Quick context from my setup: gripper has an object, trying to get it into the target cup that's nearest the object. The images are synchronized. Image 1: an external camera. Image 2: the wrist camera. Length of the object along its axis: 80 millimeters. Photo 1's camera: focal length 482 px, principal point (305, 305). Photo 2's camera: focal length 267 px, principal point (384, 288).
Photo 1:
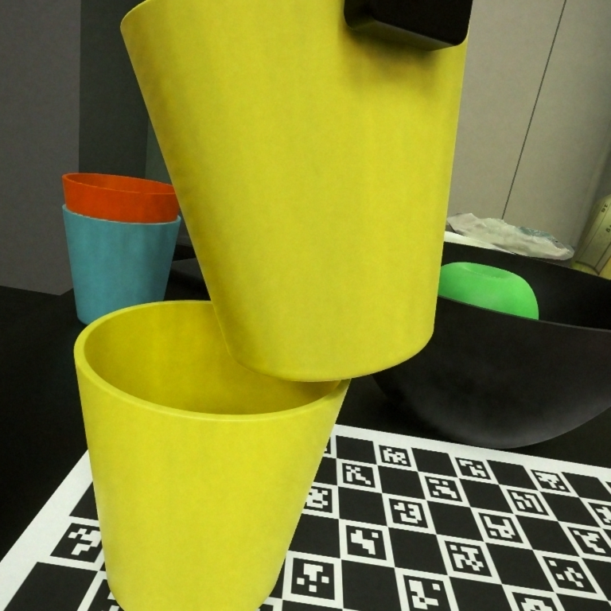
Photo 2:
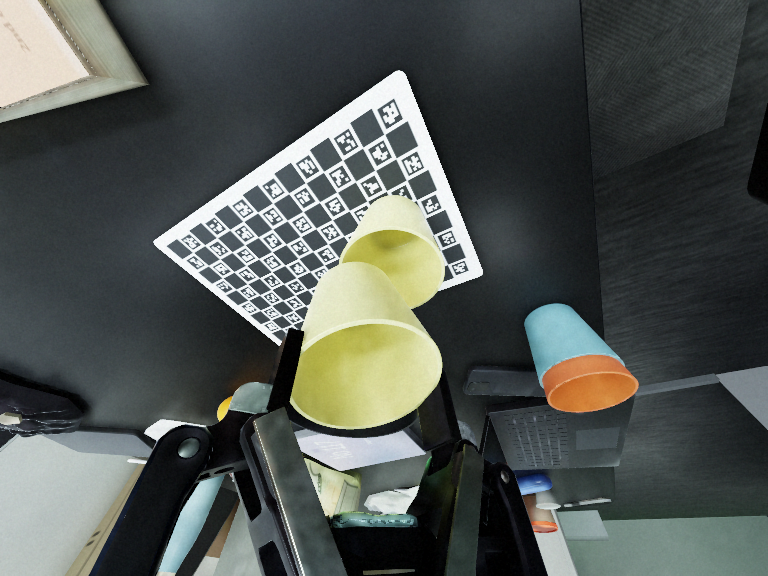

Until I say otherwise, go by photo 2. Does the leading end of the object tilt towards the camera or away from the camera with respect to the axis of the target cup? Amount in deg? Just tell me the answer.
Away, 11°

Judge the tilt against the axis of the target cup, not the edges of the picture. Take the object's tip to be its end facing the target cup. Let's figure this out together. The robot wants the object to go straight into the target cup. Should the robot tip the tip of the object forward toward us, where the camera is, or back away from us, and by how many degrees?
Forward toward us, 11 degrees.

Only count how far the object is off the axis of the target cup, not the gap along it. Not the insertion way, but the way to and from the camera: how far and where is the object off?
17.4 mm too far from the camera

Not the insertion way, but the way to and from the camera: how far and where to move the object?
17.4 mm closer to the camera
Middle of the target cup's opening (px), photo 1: (221, 345)
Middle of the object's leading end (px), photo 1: (329, 335)
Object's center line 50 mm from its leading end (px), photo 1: (310, 153)
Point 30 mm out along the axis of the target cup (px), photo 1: (232, 245)
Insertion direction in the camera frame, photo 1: [-0.16, 0.94, 0.31]
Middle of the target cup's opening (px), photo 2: (391, 274)
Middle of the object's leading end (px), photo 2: (354, 295)
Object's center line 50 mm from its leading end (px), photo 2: (361, 340)
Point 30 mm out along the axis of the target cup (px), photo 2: (389, 302)
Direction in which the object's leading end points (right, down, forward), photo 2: [-0.17, -0.51, 0.84]
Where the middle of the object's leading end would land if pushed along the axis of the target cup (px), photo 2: (356, 287)
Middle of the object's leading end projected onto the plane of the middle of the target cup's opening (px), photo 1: (323, 363)

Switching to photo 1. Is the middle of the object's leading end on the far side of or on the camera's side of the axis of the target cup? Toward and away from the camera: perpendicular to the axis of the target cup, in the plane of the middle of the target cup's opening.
Camera's side

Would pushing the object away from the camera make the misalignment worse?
No
